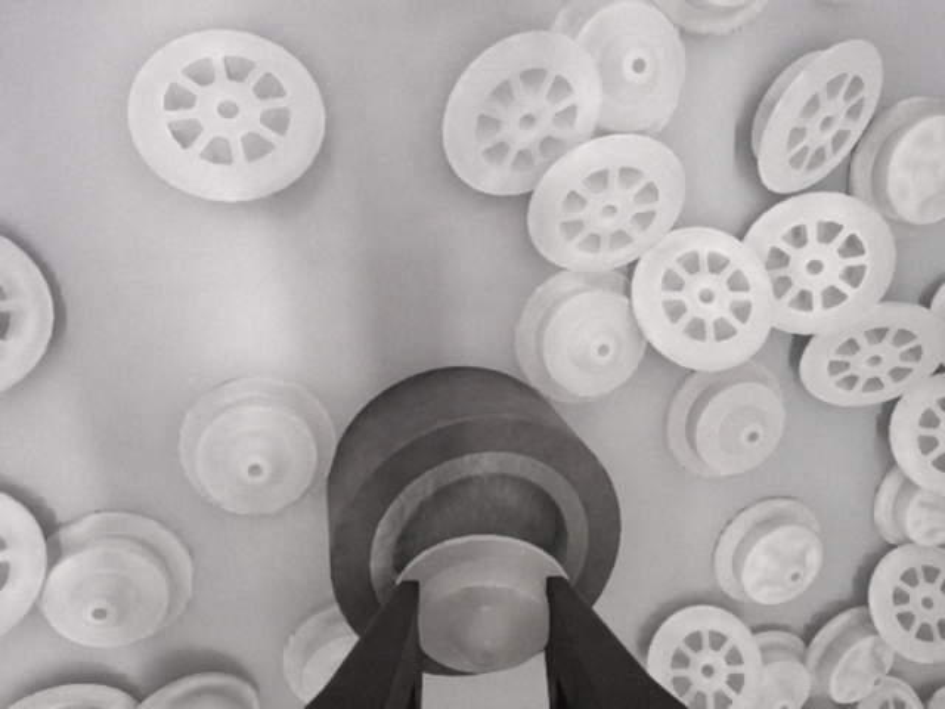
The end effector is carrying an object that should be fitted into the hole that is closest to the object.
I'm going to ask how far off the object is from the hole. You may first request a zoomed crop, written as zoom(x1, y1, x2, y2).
zoom(260, 309, 660, 709)
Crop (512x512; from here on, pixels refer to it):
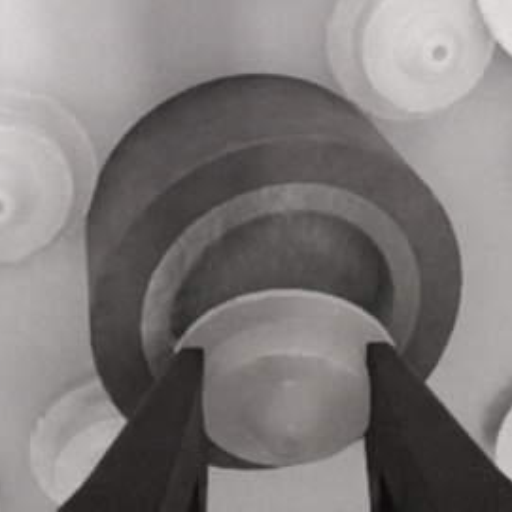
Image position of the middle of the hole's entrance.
[285, 314]
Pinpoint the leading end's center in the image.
[284, 363]
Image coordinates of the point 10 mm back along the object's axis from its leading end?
[287, 433]
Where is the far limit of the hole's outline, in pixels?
[318, 400]
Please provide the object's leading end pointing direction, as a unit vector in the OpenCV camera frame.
[-0.02, -0.52, 0.85]
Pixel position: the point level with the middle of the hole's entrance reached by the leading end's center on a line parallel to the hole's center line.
[270, 327]
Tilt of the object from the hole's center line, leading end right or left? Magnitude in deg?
right, 15 deg
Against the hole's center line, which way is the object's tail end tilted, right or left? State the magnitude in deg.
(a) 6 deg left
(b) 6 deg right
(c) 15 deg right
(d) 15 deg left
d
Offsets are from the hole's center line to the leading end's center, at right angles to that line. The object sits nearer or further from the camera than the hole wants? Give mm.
Further, 1.1 mm.
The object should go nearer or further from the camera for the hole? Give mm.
Nearer, 1.1 mm.
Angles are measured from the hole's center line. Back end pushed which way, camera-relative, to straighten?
Toward the camera.
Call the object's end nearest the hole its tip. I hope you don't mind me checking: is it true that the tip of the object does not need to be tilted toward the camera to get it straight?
Yes
